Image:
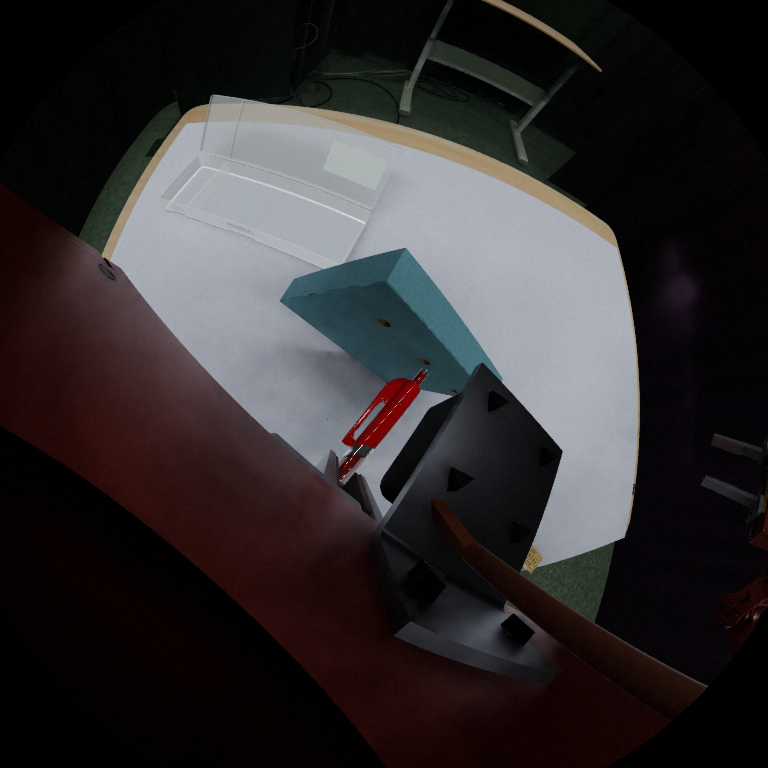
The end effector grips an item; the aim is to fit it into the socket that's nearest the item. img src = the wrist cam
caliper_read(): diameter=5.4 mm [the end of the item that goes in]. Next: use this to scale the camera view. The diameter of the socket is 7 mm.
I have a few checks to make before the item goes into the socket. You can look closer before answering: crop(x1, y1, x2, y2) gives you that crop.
crop(380, 330, 480, 430)
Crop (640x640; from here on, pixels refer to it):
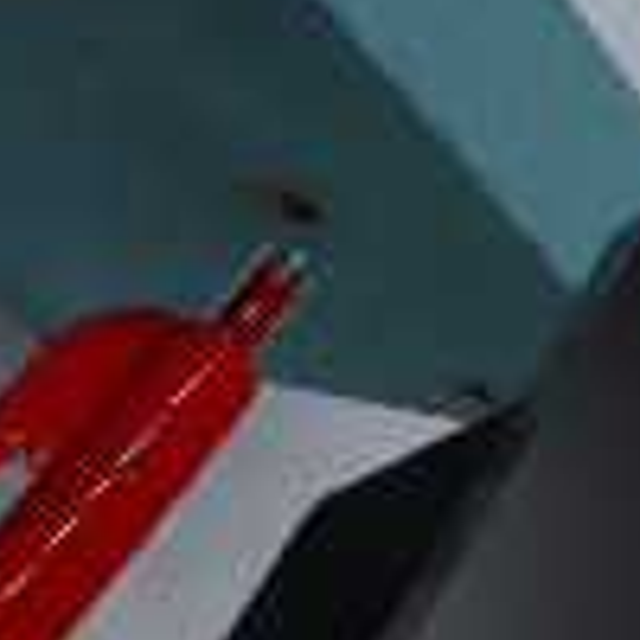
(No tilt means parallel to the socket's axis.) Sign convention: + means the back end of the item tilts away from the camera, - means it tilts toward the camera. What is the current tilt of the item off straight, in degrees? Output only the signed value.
-7
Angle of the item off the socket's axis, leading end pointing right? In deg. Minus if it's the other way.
+13
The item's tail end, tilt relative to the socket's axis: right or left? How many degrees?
left, 13 deg
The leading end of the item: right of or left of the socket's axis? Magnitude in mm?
right, 2.9 mm
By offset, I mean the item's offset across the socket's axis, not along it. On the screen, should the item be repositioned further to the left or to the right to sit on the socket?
It should be repositioned further to the left.
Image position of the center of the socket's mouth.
(283, 203)
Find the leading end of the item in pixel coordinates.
(295, 256)
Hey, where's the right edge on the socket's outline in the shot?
(318, 219)
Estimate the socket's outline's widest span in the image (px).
77 px
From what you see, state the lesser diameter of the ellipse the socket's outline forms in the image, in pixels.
26 px
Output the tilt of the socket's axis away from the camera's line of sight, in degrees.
70 deg
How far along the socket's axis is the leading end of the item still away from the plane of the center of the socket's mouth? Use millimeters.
4.6 mm
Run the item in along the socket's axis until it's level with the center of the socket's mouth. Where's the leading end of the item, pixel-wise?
(314, 212)
